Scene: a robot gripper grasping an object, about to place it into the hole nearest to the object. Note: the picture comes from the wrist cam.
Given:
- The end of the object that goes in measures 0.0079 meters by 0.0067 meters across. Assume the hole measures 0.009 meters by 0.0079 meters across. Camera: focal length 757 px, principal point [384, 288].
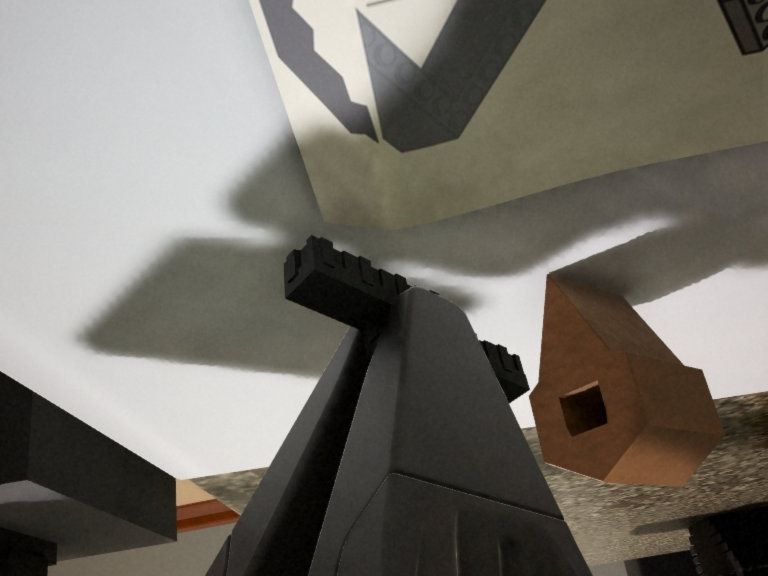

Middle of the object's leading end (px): [511, 384]
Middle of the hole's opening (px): [583, 409]
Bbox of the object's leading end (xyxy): [491, 356, 531, 411]
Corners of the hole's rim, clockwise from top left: [558, 397], [597, 380], [609, 422], [569, 437]
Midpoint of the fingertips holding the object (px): [405, 308]
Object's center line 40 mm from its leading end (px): [311, 297]
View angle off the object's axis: 46°
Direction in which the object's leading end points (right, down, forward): [0.77, 0.36, 0.53]
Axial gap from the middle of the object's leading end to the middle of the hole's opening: 0.0209 m
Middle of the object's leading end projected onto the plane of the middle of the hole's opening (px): [587, 396]
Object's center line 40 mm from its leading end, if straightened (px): [308, 352]

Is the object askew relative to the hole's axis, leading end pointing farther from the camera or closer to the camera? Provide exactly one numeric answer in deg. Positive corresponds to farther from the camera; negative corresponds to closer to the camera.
-4

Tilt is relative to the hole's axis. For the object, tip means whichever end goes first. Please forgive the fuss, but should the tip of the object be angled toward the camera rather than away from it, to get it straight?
No

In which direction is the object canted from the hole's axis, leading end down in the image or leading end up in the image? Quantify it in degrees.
Down, 11°

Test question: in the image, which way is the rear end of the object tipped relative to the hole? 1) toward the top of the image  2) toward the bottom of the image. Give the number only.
1

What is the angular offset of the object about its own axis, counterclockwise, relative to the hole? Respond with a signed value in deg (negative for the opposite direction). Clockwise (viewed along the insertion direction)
+11

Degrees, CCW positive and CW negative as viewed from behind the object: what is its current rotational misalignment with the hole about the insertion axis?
11°

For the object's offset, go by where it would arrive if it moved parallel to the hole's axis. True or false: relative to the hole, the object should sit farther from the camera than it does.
True

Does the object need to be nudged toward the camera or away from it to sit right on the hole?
Away from it

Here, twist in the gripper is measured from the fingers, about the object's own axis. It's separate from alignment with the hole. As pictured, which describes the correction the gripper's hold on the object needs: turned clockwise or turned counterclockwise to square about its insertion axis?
It needs to be turned clockwise.

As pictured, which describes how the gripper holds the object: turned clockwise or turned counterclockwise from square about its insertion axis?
It's held turned counterclockwise from square.
